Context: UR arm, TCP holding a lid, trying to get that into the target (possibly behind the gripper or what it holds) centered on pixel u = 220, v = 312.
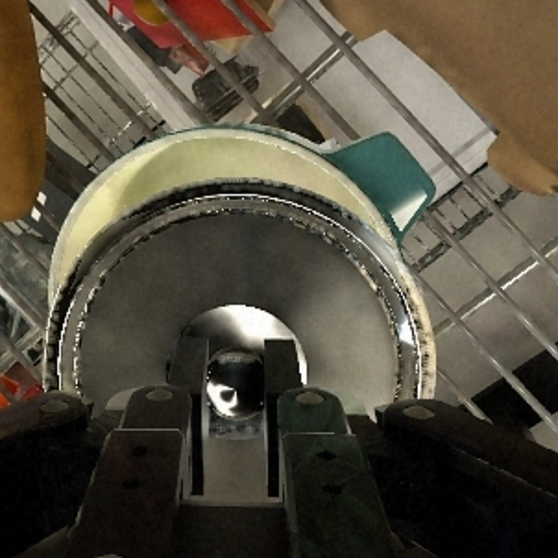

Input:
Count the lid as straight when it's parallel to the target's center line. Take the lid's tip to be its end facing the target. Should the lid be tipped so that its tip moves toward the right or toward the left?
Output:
Its tip should move toward the right.
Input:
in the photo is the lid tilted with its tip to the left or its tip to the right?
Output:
left
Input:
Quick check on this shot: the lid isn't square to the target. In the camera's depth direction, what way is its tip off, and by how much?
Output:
Away from the camera, 6°
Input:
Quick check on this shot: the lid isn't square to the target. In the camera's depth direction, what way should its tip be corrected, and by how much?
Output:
Toward the camera, 6°
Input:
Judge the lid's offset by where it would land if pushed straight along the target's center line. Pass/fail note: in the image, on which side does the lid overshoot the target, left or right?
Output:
Right
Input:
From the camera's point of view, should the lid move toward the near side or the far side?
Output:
Toward the far side.
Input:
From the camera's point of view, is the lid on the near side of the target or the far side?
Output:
The near side.
